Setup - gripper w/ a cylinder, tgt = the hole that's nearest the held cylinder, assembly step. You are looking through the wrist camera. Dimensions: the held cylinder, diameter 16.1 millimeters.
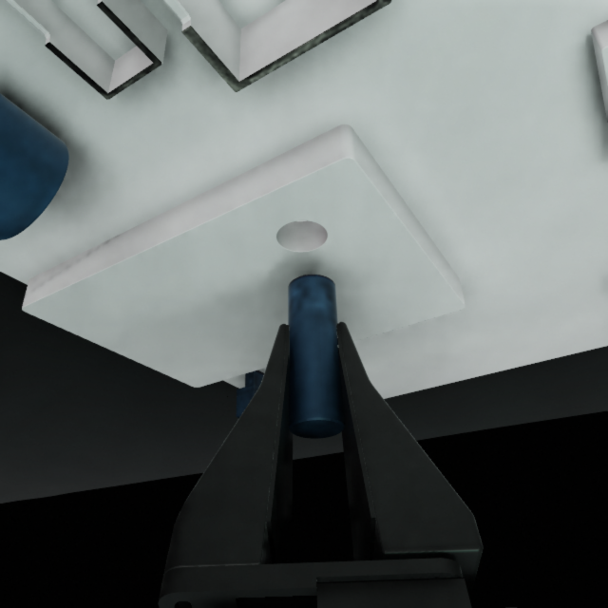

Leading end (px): [311, 287]
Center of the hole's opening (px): [302, 237]
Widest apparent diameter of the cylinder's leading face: 48 px
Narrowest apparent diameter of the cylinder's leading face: 27 px
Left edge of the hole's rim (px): [276, 238]
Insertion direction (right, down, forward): [-0.03, -0.86, 0.50]
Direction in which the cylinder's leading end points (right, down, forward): [-0.02, -0.84, 0.54]
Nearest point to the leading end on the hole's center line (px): [303, 275]
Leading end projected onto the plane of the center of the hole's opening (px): [309, 249]
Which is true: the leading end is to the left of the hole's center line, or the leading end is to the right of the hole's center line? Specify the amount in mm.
2.5 mm right
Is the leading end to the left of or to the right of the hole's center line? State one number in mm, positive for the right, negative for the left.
2.5
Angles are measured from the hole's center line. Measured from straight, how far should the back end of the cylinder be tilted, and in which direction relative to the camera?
3°, away from the camera
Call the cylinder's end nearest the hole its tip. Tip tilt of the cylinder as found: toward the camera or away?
As found, the tip is tilted 3° away from the camera.
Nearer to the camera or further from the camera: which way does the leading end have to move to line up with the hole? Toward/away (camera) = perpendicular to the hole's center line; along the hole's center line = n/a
Nearer
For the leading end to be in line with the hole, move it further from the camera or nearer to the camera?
Nearer
